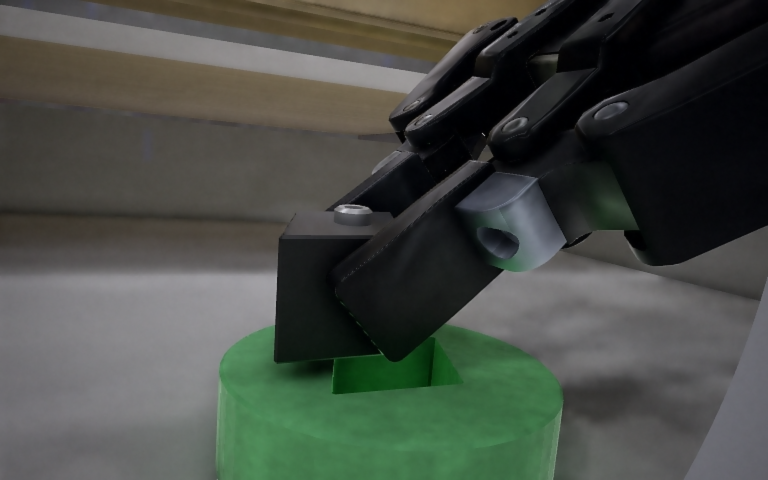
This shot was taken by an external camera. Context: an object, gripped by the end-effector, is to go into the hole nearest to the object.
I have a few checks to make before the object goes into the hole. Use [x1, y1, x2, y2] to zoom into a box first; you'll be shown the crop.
[130, 30, 580, 480]
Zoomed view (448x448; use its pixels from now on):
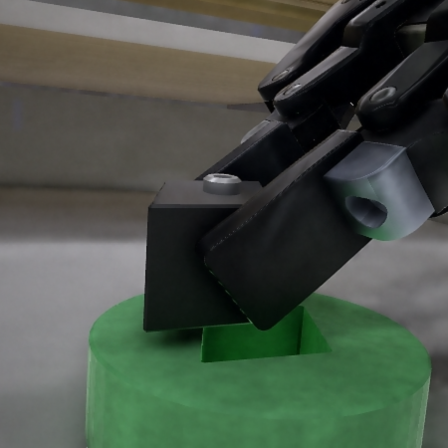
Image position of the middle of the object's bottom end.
(205, 301)
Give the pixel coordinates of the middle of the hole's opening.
(260, 329)
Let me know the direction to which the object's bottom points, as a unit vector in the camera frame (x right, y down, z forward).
[-0.08, 0.97, 0.22]
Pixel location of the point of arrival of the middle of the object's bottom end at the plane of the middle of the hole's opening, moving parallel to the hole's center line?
(203, 323)
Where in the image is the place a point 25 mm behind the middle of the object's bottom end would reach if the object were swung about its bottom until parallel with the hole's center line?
(213, 188)
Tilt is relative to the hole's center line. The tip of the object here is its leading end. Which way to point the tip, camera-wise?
Toward the camera.
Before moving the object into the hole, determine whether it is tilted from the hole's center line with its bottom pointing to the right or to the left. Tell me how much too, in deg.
0°
